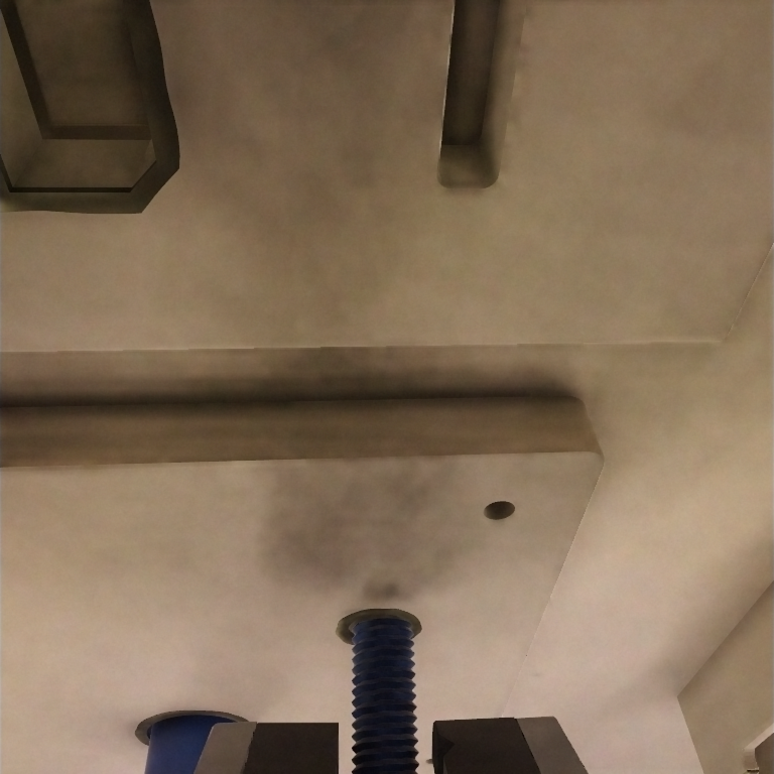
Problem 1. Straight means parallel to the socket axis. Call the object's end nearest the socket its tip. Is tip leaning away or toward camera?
toward
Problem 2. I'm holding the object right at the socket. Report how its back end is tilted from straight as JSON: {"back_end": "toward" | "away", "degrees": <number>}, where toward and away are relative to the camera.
{"back_end": "away", "degrees": 11}
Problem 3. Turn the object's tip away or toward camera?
away
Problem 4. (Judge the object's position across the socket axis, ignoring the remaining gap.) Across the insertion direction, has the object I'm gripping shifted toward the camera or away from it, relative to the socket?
It has shifted toward the camera.
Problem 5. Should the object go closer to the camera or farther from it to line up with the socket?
Farther
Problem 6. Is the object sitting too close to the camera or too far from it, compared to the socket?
Too close
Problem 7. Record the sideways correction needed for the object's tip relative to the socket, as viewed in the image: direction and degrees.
Left, 2°
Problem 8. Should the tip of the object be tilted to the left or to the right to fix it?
The tip should be tilted to the left.
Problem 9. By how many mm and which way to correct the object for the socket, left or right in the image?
0.6 mm left
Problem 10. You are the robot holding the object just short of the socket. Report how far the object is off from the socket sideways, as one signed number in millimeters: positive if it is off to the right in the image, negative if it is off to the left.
+0.6 mm
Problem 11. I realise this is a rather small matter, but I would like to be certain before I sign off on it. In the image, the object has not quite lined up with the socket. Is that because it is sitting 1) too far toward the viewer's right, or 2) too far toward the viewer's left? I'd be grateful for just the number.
1
